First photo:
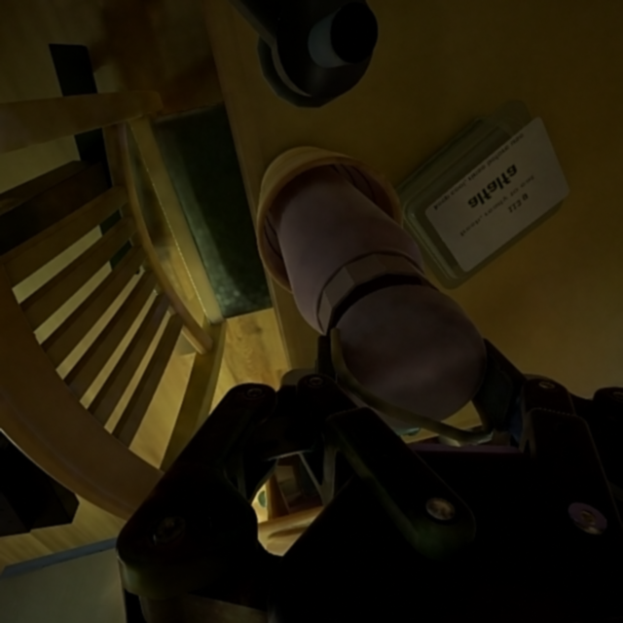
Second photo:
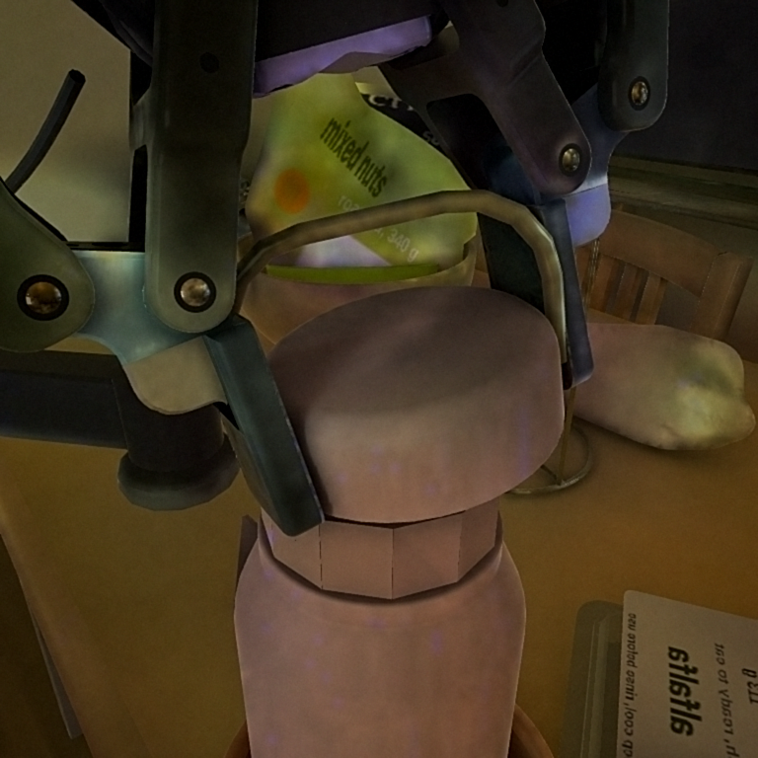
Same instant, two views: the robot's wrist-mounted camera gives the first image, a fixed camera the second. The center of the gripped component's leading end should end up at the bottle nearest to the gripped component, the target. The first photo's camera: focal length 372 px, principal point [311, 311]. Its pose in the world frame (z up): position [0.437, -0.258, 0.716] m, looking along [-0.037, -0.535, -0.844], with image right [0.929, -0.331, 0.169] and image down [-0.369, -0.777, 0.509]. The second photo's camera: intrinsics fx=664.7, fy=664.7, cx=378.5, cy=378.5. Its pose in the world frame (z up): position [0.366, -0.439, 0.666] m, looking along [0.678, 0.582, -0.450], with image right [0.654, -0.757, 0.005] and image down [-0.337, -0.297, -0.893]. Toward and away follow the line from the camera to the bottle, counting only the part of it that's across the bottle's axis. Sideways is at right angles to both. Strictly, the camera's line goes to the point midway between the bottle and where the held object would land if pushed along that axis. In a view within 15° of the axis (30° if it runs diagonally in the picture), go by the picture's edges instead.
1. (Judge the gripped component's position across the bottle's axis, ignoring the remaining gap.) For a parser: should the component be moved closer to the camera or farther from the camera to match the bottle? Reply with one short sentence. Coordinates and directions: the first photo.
It should be moved closer to the camera.
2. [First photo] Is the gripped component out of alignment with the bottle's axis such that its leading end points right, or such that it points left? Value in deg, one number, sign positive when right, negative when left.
8
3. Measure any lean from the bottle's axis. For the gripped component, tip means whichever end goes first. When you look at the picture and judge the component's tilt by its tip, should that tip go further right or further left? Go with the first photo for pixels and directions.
The tip should go further left.
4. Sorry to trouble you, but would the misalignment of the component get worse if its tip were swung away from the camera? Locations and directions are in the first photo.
Yes
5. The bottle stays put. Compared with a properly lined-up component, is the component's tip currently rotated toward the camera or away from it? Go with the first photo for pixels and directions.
The tip is rotated 9° away from the camera.
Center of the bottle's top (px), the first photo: [385, 326]
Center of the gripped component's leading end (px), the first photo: [400, 348]
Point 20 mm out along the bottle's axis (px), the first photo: [403, 353]
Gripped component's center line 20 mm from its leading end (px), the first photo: [410, 377]
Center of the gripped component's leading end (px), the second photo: [415, 425]
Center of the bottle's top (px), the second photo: [380, 448]
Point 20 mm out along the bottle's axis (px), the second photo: [381, 365]
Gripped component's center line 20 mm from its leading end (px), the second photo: [397, 339]
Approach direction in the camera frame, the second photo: [-0.01, 0.89, 0.45]
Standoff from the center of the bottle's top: 8.1 mm
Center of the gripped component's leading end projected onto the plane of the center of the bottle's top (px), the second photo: [413, 458]
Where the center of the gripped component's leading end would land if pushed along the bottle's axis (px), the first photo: [393, 337]
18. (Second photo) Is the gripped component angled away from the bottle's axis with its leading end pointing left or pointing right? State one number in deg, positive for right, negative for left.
11
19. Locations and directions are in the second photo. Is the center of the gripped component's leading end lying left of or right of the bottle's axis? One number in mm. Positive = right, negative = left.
7.1
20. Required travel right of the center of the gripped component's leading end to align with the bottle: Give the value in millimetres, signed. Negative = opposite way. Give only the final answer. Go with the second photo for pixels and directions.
-7.1
